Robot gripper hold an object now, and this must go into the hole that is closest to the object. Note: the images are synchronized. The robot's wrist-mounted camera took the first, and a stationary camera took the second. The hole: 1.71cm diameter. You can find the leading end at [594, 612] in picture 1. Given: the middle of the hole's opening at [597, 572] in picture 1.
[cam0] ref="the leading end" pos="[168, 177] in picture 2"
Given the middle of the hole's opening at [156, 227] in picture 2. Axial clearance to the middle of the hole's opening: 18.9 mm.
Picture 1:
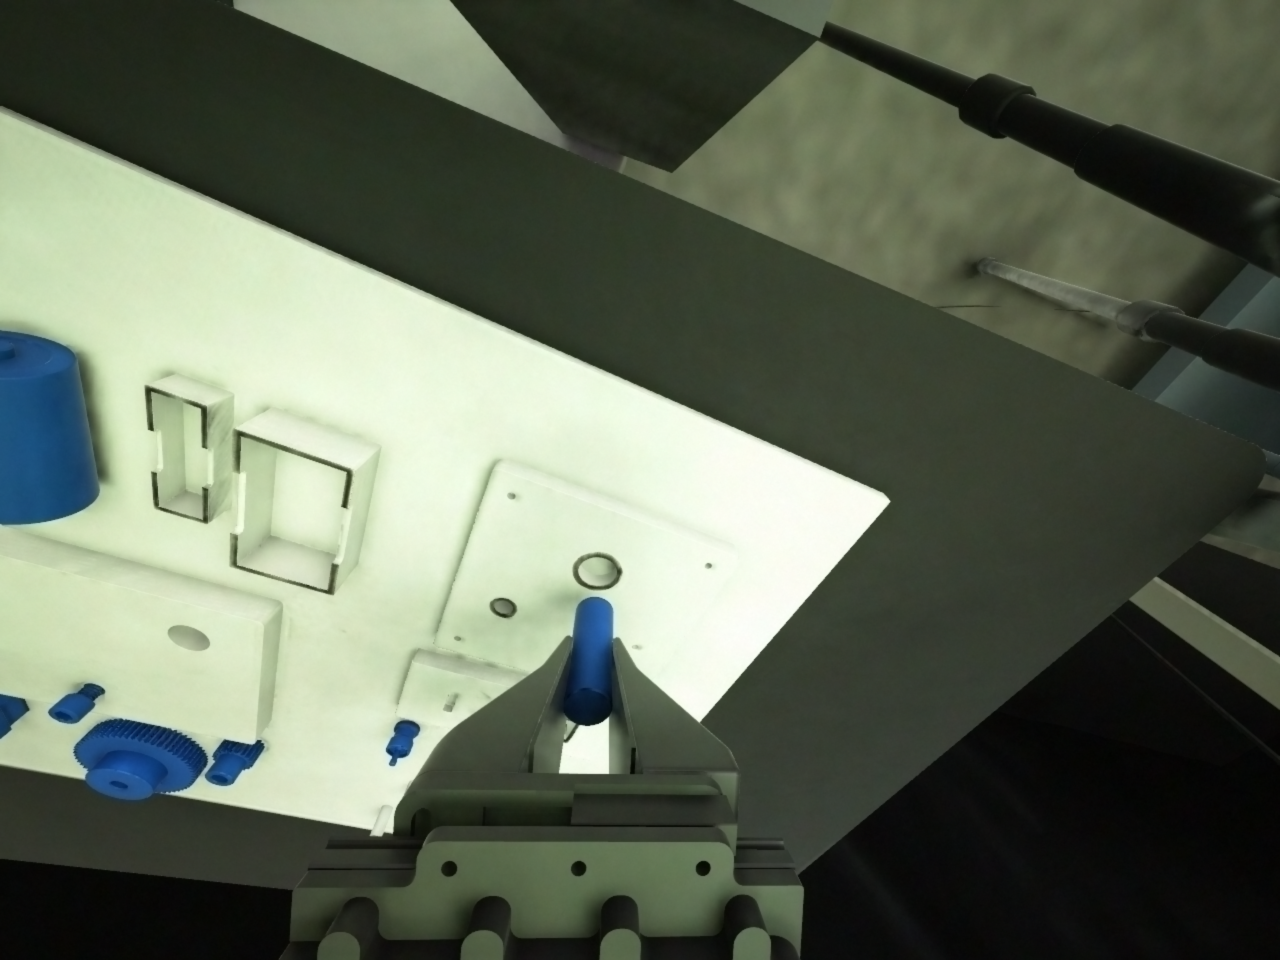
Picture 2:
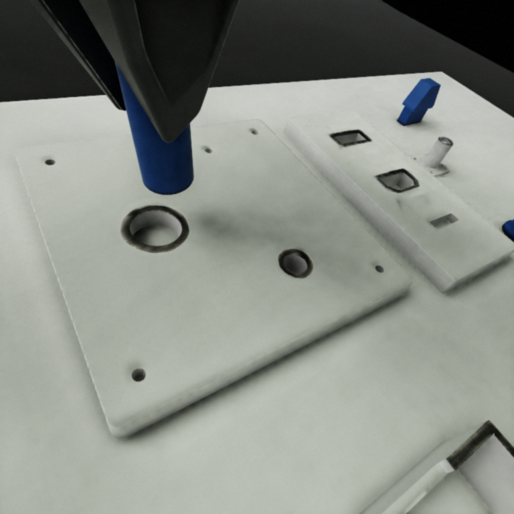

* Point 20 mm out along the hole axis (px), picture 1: [594, 605]
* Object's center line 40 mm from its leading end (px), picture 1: [589, 685]
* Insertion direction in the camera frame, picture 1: [-0.02, -0.50, 0.86]
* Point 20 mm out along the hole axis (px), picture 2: [156, 180]
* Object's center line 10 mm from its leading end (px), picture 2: [164, 152]
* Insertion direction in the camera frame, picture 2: [-0.21, 0.64, 0.74]
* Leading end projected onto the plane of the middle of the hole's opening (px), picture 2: [166, 220]
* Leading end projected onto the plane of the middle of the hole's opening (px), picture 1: [597, 580]
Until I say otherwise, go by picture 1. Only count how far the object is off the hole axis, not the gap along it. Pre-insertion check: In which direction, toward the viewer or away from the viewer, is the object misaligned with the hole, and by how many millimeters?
Away from the viewer, 4.8 mm
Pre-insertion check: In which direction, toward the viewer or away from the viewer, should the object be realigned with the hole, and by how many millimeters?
Toward the viewer, 4.8 mm
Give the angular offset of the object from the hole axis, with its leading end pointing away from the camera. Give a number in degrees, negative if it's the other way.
10
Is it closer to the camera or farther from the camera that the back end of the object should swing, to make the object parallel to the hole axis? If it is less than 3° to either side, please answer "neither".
Farther
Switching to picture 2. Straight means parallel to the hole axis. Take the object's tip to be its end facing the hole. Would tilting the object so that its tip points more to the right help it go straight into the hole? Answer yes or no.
no
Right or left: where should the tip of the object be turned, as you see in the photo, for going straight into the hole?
left
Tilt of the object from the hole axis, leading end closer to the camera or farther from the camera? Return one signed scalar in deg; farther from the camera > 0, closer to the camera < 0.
6
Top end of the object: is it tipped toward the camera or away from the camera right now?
toward
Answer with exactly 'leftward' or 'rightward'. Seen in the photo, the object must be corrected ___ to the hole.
leftward
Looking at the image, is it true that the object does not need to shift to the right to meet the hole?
Yes
